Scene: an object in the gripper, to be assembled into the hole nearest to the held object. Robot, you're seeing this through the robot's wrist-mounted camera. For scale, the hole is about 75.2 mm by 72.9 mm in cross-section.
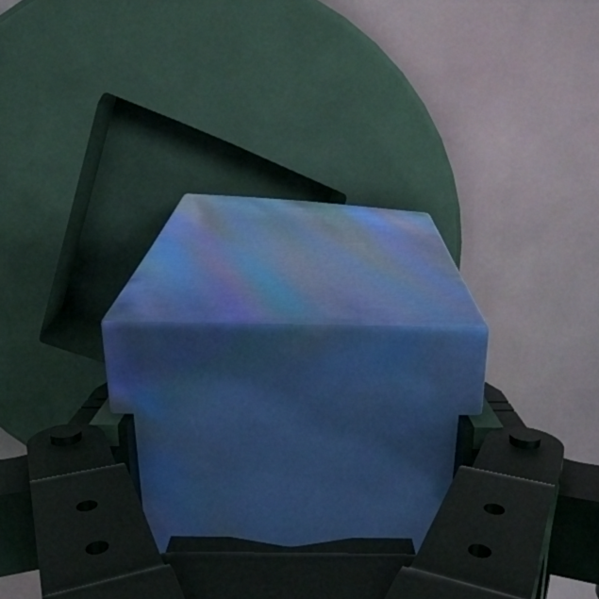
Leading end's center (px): [303, 321]
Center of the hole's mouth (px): [188, 267]
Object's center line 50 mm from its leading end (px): [302, 408]
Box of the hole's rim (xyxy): [29, 90, 357, 413]
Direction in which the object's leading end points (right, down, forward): [0.01, -0.36, 0.93]
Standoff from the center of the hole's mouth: 5 mm
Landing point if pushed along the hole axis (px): [302, 315]

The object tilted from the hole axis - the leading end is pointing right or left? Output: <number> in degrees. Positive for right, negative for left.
4

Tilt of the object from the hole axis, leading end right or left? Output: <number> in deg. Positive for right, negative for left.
4

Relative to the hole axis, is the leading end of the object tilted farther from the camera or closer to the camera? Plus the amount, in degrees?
Closer, 1°

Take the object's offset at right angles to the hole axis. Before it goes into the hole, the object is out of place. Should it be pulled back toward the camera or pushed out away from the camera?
Pulled back

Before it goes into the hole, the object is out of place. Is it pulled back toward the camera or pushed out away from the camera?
Pushed out

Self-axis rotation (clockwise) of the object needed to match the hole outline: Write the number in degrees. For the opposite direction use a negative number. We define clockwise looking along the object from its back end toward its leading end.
19

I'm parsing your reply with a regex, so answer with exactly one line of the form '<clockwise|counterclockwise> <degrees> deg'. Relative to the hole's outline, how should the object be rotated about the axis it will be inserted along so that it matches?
clockwise 19 deg
